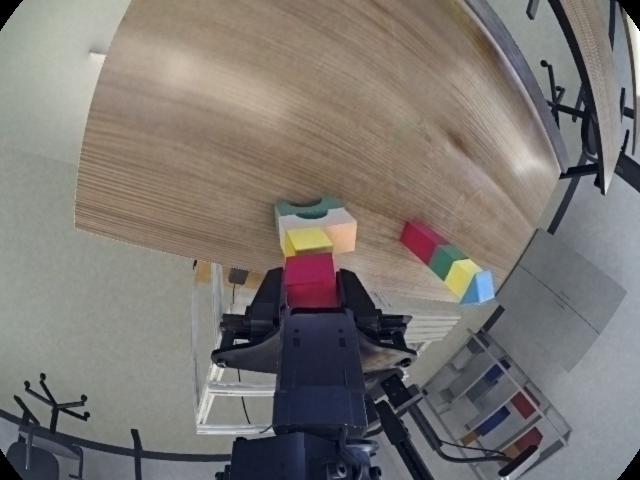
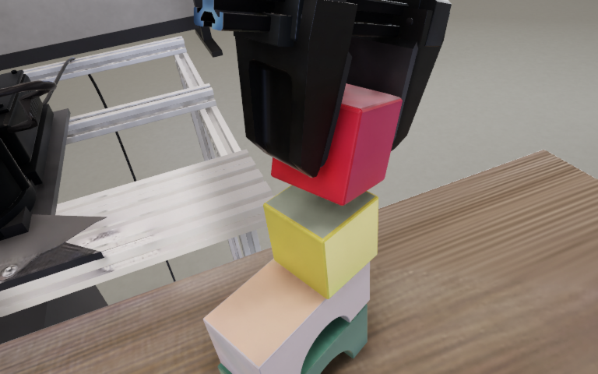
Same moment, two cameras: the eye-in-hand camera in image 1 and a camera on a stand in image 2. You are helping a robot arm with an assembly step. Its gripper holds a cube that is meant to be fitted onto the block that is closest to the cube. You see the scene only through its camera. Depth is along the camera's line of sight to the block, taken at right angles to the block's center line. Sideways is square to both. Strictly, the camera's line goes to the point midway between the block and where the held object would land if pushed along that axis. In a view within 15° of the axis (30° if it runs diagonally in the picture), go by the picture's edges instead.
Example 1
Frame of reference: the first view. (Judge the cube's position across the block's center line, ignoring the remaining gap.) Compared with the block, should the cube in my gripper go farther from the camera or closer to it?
It should go farther from the camera.

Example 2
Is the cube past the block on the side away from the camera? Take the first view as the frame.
No

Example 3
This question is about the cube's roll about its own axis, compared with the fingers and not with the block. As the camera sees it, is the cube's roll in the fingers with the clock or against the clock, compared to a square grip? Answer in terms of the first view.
against the clock

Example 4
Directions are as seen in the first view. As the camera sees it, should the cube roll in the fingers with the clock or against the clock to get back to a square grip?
with the clock

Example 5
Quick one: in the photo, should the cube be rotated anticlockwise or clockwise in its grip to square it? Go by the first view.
It should be rotated clockwise in its grip.

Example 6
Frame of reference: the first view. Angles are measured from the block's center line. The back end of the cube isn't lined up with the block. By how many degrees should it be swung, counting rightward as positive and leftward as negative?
+16°

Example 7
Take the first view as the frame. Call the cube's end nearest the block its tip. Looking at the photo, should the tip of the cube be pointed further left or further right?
It should be pointed further left.

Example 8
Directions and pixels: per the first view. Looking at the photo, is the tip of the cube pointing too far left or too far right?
It's pointing too far right.

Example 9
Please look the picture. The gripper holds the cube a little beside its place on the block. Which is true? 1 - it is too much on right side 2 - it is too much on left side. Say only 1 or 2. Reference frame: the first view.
2

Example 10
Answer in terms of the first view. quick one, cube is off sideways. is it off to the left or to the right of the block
to the left

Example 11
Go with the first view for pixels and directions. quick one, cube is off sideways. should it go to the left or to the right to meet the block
to the right

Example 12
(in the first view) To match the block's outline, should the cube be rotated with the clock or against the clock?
with

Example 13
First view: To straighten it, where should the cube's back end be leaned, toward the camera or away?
It should be leaned away from the camera.

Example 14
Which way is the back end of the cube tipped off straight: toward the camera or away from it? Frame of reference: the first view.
The back end is tipped toward the camera.

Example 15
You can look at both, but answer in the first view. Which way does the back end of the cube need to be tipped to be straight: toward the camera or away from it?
The back end needs to be tipped away from the camera.
